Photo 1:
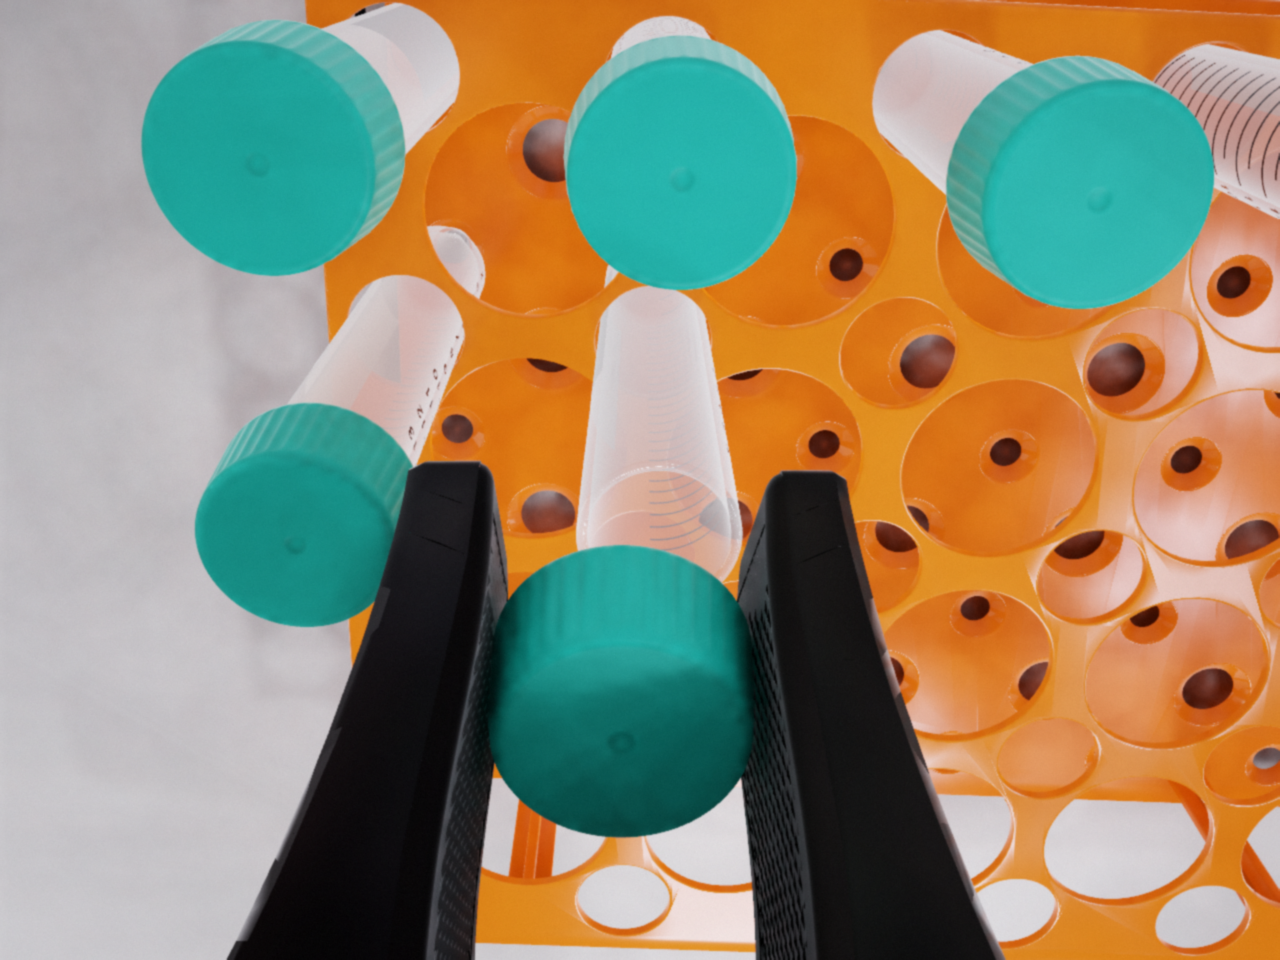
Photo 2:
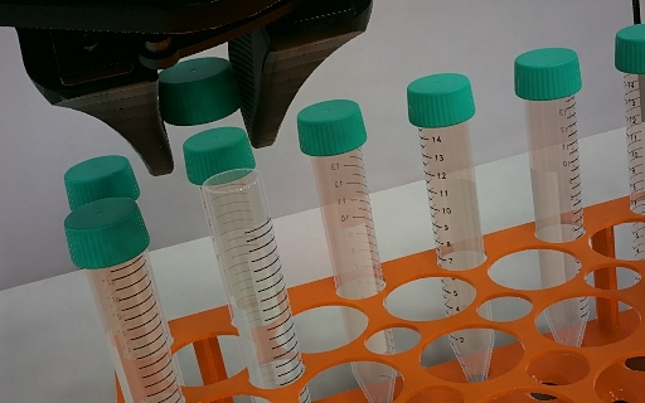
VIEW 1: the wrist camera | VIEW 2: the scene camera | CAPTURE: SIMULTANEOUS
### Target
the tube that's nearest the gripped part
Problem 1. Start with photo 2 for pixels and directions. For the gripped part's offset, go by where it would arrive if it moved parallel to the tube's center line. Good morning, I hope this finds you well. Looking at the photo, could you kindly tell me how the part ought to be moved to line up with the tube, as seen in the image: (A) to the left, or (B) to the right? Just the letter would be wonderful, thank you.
B
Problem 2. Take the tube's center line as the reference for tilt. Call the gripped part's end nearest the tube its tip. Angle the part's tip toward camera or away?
toward
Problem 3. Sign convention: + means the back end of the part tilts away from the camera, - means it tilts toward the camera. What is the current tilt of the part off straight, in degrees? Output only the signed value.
-3
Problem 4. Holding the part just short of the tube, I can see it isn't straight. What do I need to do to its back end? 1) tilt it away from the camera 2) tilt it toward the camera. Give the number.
1
